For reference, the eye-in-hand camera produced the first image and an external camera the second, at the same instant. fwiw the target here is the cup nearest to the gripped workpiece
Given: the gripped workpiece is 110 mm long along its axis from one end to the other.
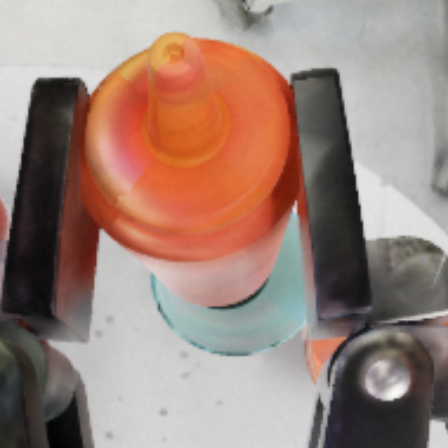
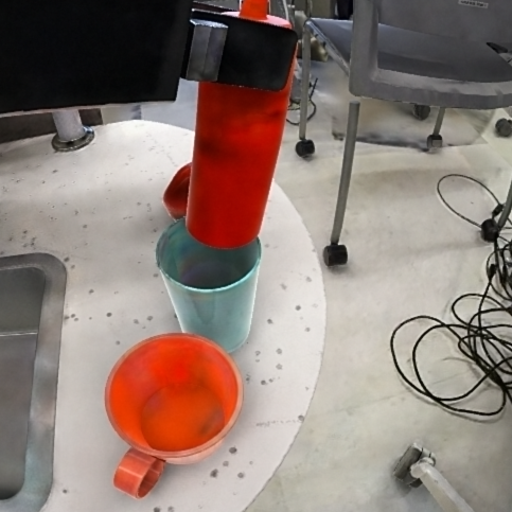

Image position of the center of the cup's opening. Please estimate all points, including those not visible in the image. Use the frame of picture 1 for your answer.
(238, 275)
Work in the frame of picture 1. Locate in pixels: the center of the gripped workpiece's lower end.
(213, 245)
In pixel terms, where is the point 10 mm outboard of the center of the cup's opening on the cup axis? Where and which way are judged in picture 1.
(242, 277)
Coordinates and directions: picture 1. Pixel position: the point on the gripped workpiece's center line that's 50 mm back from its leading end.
(208, 219)
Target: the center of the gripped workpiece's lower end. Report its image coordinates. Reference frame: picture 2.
(223, 225)
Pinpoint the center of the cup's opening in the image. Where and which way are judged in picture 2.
(208, 248)
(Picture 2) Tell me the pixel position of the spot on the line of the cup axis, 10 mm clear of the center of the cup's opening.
(206, 232)
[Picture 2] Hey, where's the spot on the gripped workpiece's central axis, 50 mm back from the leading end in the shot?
(230, 123)
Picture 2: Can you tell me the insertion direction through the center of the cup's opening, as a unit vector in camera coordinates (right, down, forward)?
[0.10, 0.75, 0.65]
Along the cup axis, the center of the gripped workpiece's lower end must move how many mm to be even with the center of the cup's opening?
5.6 mm
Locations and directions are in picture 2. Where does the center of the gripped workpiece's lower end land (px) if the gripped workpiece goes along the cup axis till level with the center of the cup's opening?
(223, 233)
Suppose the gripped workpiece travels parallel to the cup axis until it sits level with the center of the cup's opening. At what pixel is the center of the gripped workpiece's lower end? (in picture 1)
(212, 245)
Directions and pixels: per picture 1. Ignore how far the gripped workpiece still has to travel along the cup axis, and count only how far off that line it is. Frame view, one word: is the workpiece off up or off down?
up
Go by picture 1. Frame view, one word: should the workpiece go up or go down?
down
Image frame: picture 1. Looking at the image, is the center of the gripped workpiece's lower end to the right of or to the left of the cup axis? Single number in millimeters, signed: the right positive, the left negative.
-7.2
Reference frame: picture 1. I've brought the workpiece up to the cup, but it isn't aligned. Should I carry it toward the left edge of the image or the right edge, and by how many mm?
The right edge, 7.2 mm
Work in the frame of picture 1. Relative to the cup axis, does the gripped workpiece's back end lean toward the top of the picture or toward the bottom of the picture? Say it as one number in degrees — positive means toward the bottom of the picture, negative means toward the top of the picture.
-6.7
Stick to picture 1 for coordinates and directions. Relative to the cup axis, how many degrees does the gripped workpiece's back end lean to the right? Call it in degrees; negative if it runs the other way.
-4.0
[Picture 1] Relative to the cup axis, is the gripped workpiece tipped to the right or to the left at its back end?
left
